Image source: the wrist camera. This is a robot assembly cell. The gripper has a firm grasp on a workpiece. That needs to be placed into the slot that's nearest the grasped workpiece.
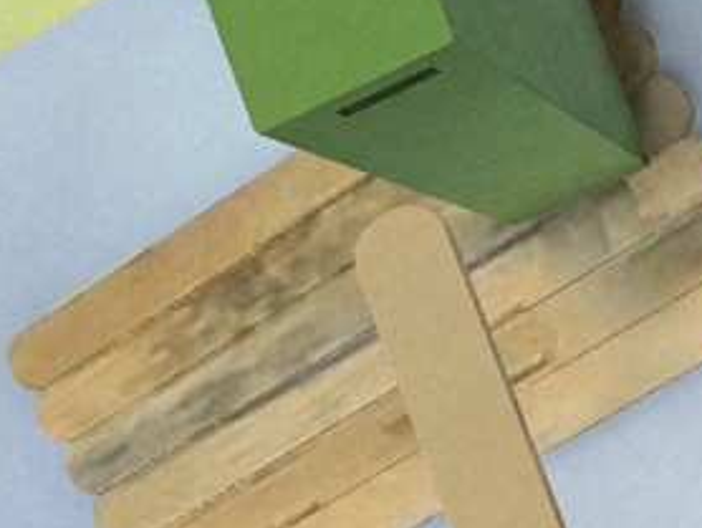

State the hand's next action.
Swing the workpiece's tail end 14° to the far side, pivoting on its leading end. Shift the workpiece 3.9 mm right and 8.9 mm to the far side. Then push it straight in.
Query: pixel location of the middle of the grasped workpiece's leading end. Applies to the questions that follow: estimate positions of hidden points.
(390, 214)
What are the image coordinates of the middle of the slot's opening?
(388, 92)
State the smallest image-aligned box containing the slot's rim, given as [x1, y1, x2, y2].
[334, 65, 442, 117]
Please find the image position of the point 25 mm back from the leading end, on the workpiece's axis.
(479, 450)
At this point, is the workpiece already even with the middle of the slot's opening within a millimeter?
no
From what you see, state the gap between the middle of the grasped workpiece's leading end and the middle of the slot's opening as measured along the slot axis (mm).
13.6 mm
